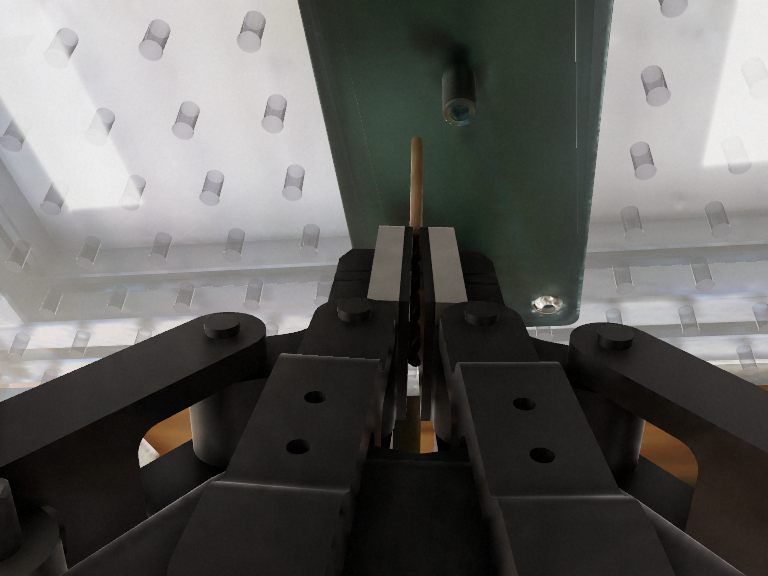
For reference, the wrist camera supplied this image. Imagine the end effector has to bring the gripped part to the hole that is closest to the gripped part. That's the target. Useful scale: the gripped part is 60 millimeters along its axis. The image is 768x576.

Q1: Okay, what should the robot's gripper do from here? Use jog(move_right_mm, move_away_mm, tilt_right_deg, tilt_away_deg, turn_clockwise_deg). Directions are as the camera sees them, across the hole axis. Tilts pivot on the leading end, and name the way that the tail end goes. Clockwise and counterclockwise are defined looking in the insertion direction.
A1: jog(9.7, 1.9, 0, -1, 0)
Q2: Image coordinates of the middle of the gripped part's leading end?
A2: x=417, y=140
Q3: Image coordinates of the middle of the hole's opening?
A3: x=460, y=113
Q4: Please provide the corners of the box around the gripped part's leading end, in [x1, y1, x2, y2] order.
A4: [411, 135, 422, 144]
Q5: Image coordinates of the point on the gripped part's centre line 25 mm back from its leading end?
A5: x=416, y=221
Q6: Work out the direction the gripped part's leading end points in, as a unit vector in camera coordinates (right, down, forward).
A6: [0.04, -0.77, 0.64]
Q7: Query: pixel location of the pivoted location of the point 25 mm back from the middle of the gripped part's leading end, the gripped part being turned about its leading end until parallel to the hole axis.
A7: x=415, y=219
